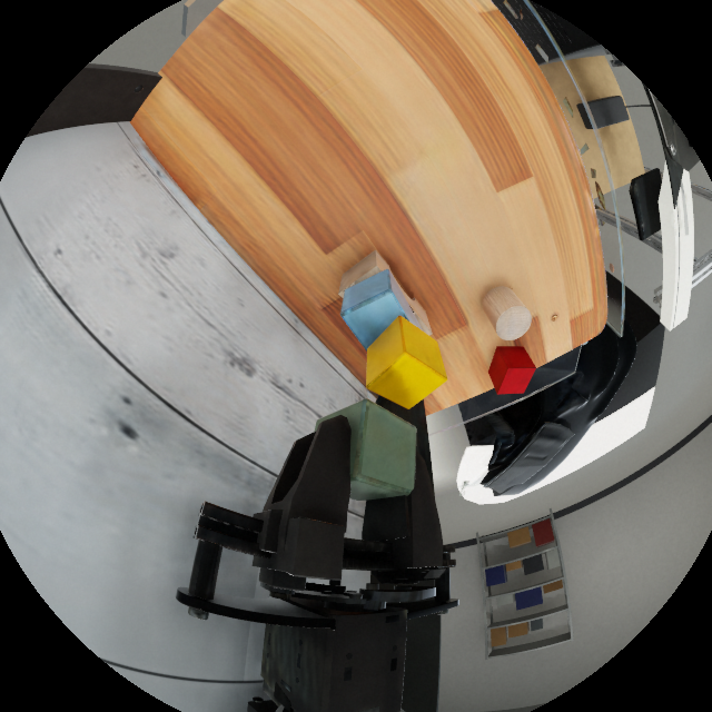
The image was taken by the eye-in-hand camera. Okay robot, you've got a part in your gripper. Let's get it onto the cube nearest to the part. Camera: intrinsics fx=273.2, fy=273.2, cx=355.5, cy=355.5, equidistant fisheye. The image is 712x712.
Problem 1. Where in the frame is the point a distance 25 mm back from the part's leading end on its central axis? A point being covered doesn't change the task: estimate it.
(358, 482)
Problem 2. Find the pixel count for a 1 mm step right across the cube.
2.2
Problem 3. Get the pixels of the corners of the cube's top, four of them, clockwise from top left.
(364, 389), (404, 351), (449, 380), (408, 411)
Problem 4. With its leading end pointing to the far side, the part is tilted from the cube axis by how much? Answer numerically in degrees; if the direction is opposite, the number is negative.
-9
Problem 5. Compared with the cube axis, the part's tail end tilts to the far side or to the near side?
Far side
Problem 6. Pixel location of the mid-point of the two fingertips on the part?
(362, 444)
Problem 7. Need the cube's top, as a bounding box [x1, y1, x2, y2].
[364, 351, 449, 411]
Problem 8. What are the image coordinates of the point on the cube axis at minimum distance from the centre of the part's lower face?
(411, 424)
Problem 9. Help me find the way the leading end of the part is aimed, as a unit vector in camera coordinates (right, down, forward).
[0.12, -0.76, 0.64]
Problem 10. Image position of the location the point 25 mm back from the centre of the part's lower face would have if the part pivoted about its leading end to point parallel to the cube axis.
(364, 479)
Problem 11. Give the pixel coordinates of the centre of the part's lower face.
(366, 422)
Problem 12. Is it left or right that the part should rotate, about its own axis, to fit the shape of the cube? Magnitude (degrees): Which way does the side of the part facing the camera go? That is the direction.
Left, 9°
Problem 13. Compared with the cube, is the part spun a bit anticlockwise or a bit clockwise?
clockwise
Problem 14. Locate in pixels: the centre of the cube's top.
(407, 384)
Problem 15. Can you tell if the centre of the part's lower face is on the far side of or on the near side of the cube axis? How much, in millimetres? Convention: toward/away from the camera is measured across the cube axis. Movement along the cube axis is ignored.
Near side, 2.6 mm
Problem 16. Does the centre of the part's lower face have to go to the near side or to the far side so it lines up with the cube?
Far side
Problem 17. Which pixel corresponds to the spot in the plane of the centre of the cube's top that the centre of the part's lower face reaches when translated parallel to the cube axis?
(367, 383)
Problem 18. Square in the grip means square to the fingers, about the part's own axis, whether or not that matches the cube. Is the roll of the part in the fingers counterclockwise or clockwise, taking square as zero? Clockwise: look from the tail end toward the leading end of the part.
Clockwise
